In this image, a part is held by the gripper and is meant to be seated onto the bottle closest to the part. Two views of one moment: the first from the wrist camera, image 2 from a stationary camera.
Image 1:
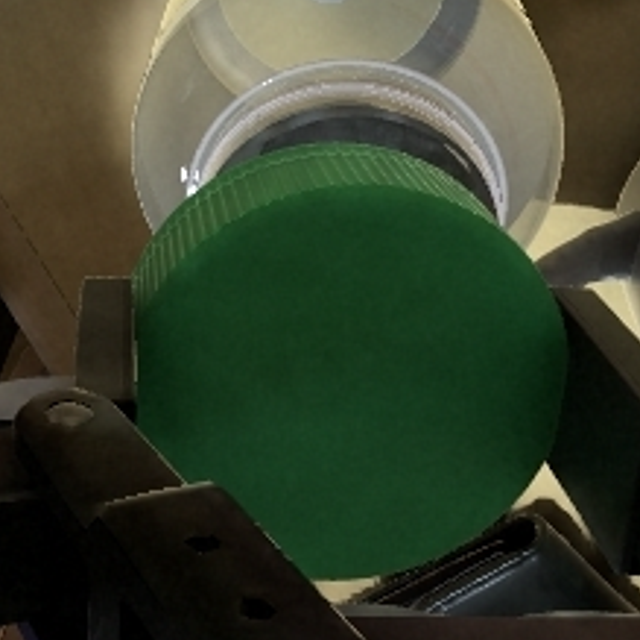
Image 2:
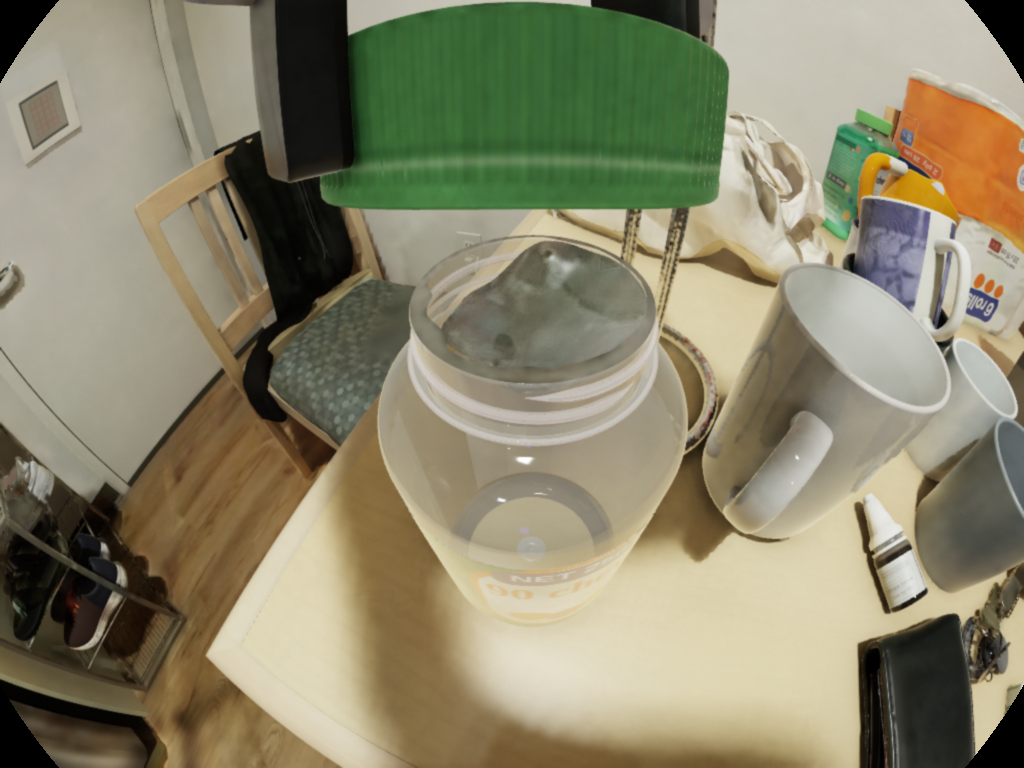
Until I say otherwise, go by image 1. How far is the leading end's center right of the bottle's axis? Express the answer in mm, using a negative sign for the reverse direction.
-4.0

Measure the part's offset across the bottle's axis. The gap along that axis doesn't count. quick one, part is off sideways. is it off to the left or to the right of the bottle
to the left

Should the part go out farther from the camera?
No

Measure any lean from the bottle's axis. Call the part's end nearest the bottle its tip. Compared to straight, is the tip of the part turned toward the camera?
No

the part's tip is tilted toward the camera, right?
no

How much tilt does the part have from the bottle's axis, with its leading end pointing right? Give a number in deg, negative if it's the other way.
-10
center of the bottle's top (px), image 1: [344, 242]
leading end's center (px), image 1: [321, 336]
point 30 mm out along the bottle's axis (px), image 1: [349, 345]
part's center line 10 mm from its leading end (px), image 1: [333, 367]
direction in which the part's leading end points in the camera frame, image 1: [0.02, -0.35, 0.94]
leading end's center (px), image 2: [519, 172]
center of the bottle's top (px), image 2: [532, 291]
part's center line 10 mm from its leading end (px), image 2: [519, 109]
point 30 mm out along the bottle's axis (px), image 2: [530, 139]
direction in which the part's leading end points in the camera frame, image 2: [0.01, 0.81, 0.59]
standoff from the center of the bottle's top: 25.6 mm
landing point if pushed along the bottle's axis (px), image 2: [523, 303]
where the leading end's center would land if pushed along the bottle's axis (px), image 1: [319, 250]
